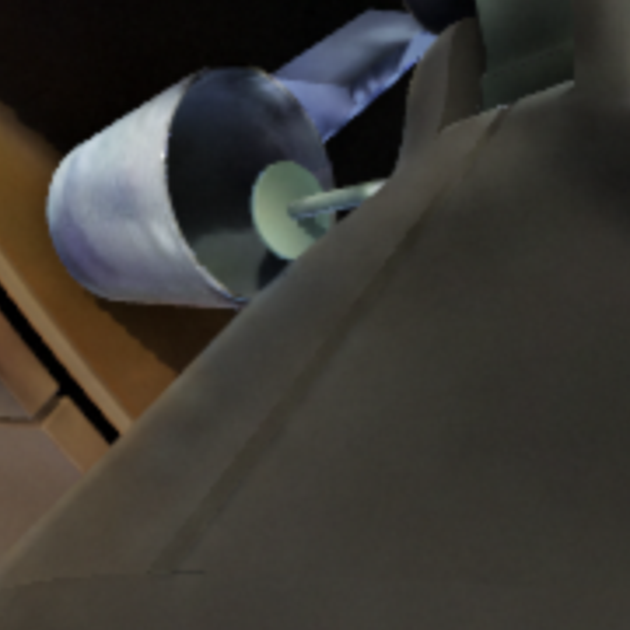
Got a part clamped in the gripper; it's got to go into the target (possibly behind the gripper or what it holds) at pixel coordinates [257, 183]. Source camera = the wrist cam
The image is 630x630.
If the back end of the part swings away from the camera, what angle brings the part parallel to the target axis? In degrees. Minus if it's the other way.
6
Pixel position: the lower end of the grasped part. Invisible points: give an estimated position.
[288, 211]
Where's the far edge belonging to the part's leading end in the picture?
[322, 202]
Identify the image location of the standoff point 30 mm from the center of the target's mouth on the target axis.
[341, 160]
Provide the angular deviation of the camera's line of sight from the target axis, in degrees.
47
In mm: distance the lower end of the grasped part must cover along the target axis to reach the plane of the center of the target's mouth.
10 mm
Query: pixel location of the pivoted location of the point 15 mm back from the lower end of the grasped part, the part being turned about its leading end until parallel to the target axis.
[331, 201]
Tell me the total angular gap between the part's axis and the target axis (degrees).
6
